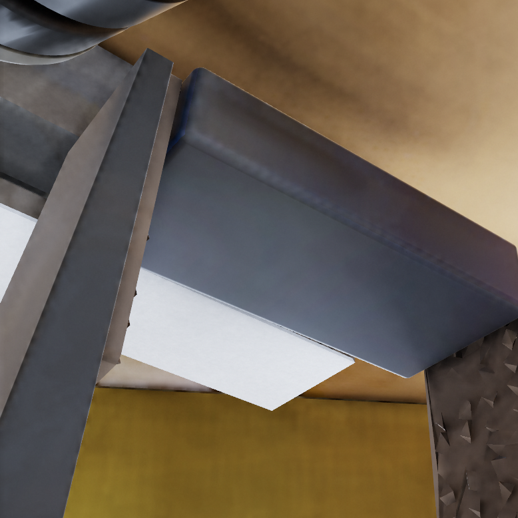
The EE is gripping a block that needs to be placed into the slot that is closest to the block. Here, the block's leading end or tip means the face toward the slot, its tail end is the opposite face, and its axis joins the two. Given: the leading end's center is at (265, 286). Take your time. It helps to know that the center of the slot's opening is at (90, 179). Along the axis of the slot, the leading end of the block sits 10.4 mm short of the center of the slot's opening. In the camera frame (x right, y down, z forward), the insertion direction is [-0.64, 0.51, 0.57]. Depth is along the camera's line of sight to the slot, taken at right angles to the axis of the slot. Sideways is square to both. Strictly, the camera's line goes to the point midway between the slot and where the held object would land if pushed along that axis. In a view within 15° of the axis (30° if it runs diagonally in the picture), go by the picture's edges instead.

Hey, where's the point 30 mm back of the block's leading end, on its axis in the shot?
(376, 200)
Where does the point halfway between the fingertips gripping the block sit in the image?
(321, 220)
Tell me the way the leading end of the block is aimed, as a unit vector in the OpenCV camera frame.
[-0.62, 0.52, 0.58]
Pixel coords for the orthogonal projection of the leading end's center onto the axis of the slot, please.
(119, 147)
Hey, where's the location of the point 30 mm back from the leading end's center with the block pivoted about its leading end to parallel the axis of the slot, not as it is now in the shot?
(380, 201)
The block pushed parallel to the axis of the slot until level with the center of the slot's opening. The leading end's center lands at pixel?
(232, 311)
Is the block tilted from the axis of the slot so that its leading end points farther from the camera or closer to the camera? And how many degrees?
farther, 1°
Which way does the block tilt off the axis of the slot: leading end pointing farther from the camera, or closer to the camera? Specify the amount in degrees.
farther, 1°
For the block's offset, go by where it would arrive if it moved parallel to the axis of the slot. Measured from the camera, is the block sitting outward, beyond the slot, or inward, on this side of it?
Outward
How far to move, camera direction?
2.9 mm toward the camera.
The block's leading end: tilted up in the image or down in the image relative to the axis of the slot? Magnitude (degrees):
down, 1°
